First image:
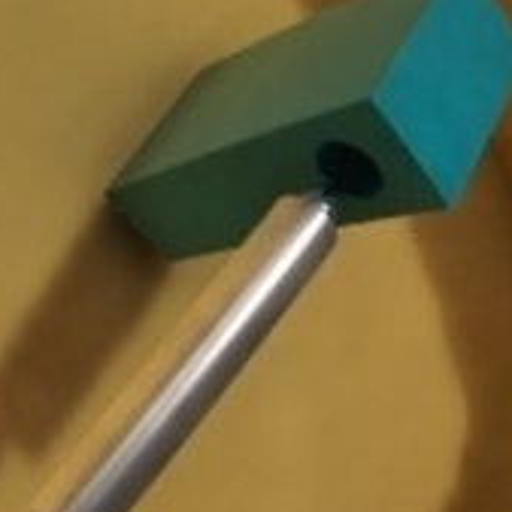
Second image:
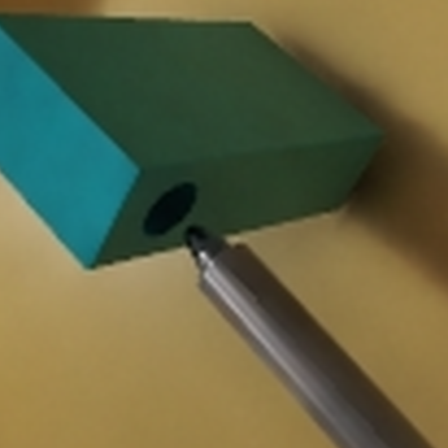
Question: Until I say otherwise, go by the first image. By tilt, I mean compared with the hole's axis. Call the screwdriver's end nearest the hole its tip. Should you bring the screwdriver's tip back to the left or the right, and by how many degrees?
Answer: The left, 4°

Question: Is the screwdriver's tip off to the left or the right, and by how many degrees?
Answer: The right, 4°

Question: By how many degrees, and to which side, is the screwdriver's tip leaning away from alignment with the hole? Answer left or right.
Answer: 4 degrees, right
